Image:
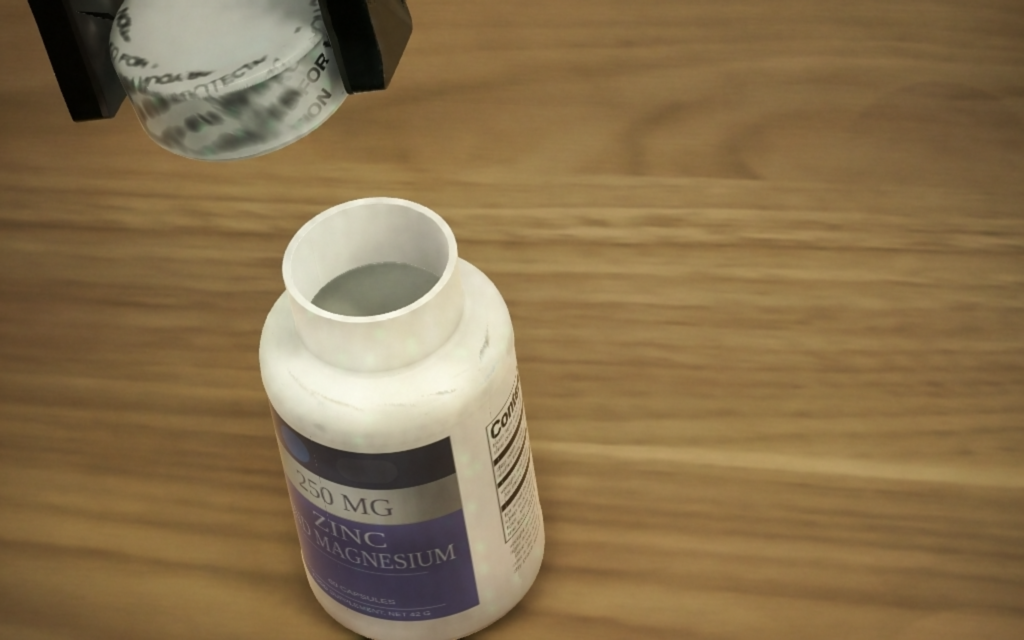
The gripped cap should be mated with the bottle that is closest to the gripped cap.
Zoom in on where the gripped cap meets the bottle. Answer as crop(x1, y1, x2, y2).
crop(20, 0, 550, 530)
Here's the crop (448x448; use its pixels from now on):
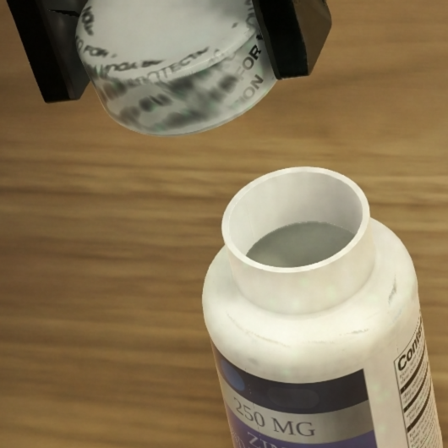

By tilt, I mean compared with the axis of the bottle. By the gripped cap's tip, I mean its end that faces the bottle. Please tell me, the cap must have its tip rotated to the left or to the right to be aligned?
To the left.

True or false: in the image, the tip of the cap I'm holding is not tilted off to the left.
True

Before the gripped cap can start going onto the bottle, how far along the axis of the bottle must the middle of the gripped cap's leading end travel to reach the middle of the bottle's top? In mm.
47.0 mm

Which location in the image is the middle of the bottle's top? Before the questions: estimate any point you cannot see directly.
(295, 218)

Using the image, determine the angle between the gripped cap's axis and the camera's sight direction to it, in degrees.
52°

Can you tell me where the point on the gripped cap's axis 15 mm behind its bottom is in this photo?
(172, 15)

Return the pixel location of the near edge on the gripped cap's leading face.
(207, 134)

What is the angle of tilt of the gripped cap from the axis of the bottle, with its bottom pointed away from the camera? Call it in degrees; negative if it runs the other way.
-3

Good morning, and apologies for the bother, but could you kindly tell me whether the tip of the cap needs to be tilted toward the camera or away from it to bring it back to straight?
Away

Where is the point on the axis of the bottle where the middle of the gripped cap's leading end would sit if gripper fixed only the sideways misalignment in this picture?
(263, 51)

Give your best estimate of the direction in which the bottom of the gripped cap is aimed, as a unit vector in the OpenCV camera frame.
[0.26, 0.69, 0.68]

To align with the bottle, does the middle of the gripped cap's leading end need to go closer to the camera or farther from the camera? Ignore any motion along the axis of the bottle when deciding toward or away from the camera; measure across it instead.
Farther

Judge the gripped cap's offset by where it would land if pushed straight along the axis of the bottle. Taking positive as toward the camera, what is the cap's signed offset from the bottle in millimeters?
+2.0 mm

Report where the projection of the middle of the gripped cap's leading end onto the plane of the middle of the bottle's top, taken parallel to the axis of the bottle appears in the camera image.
(231, 238)
